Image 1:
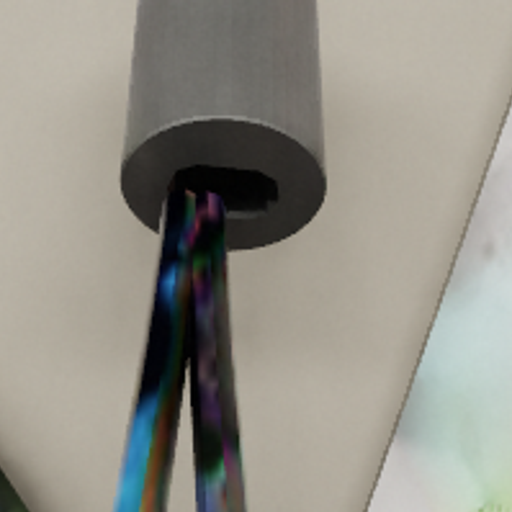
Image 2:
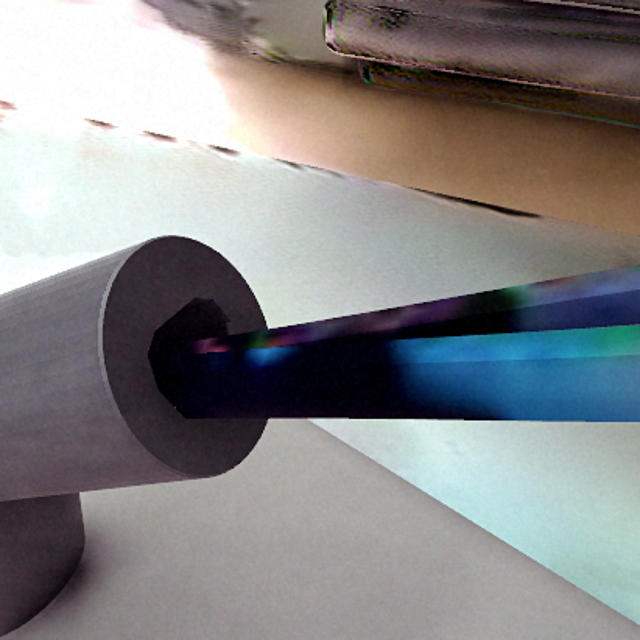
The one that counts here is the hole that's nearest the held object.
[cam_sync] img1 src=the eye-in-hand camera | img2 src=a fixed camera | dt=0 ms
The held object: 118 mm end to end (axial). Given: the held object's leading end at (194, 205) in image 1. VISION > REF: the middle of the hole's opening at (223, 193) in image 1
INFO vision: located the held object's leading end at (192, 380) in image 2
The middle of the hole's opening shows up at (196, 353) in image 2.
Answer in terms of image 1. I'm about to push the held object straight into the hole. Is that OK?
Not yet. Swing the held object's back end 6° toward the viewer, pivoting on its leading end. Move the held object 5.4 mm to the right and 1.6 mm toward the viewer. Then push it straight in.

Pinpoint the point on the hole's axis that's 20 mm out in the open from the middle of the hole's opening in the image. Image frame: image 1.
(221, 284)

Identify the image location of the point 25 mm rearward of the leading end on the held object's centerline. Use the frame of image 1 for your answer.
(189, 328)

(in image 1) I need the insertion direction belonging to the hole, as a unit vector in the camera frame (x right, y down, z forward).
[0.01, -0.91, 0.42]

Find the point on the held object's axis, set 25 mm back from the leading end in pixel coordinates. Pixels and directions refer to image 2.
(330, 367)

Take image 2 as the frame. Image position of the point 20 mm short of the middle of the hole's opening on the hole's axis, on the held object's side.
(294, 330)

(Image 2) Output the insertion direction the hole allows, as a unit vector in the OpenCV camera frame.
[-0.72, 0.20, 0.66]

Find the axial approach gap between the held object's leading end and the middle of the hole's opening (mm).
1.8

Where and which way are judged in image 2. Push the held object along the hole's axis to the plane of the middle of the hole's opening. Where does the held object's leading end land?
(183, 382)

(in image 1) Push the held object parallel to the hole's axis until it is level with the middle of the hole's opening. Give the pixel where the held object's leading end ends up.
(194, 197)

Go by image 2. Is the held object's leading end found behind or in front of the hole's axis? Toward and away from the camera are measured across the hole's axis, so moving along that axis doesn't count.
In front

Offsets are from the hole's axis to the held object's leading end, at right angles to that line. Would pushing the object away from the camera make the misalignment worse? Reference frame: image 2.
No
